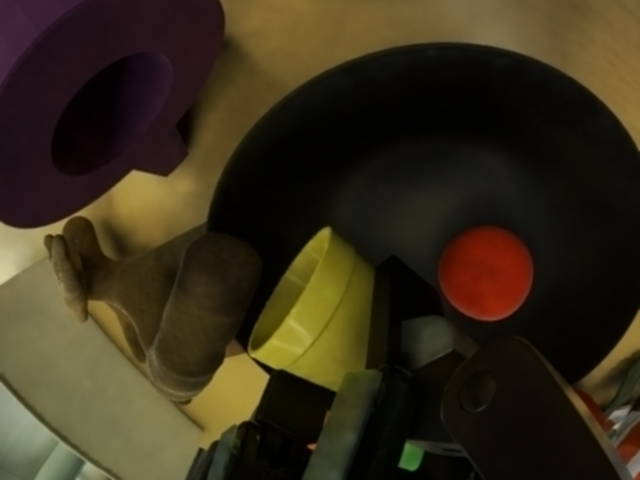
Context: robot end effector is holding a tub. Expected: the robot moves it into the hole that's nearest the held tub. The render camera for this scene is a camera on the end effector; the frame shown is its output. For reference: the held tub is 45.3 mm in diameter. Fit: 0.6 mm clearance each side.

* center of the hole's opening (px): (115, 117)
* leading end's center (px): (286, 288)
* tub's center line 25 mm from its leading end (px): (354, 329)
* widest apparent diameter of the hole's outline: 157 px
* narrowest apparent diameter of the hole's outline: 76 px
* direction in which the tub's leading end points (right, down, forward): [-0.82, -0.55, -0.17]
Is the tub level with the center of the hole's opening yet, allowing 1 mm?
no
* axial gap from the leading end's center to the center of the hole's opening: 0.0725 m
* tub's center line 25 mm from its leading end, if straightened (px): (344, 338)
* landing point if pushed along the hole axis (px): (117, 121)
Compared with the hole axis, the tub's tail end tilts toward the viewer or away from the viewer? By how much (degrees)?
toward, 5°
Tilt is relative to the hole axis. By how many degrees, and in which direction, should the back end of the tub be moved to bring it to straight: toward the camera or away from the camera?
5°, away from the camera
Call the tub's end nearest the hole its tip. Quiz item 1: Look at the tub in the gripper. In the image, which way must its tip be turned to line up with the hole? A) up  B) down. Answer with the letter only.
A
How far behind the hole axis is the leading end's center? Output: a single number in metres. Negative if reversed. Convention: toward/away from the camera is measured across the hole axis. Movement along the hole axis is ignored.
0.0023
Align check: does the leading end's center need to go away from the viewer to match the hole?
no
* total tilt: 11°
